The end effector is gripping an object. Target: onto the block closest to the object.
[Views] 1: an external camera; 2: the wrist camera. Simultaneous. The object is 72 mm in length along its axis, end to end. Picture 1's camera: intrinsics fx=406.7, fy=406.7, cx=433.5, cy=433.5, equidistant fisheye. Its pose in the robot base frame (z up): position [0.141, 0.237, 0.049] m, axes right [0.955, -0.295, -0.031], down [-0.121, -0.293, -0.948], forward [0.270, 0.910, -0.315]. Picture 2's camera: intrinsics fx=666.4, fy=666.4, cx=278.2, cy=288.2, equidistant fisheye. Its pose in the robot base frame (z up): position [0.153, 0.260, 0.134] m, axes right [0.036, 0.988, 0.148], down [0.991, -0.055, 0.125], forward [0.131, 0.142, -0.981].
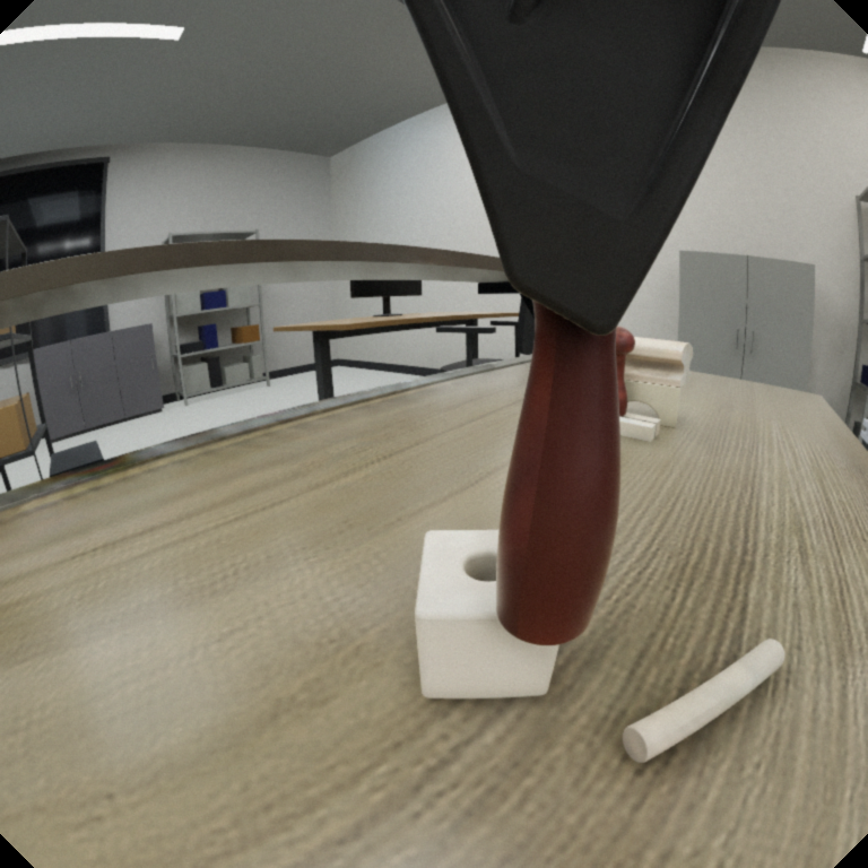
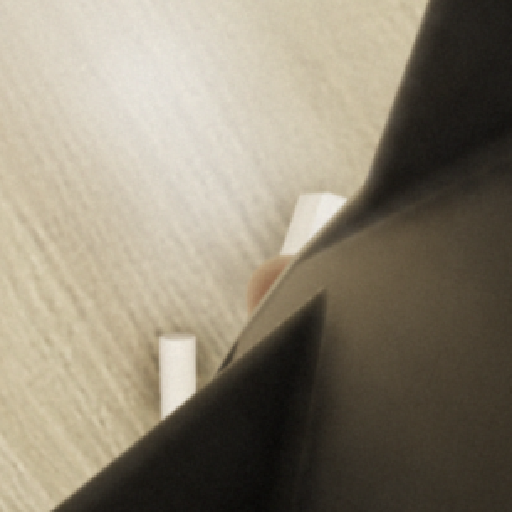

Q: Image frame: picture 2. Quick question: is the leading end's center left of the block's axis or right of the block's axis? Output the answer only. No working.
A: left
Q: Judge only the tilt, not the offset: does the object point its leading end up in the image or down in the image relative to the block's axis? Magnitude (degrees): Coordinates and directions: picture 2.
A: up, 1°
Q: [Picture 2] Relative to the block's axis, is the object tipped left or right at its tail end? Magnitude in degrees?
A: left, 1°
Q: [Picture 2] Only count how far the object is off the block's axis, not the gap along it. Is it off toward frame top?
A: No
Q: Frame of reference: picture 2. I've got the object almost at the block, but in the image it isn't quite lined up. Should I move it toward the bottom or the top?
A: top
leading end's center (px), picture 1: [543, 613]
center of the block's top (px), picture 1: [488, 564]
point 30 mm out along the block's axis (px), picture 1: [492, 428]
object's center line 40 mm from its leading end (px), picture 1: [573, 392]
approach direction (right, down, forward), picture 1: [0.03, 0.95, 0.32]
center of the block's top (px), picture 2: [368, 276]
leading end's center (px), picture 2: [286, 295]
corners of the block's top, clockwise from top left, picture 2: [324, 189], [449, 234], [408, 358], [281, 321]
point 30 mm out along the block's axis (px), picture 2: [416, 295]
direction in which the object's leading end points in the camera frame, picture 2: [-0.14, -0.14, 0.98]
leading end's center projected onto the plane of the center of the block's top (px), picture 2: [286, 295]
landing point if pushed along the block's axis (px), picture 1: [543, 614]
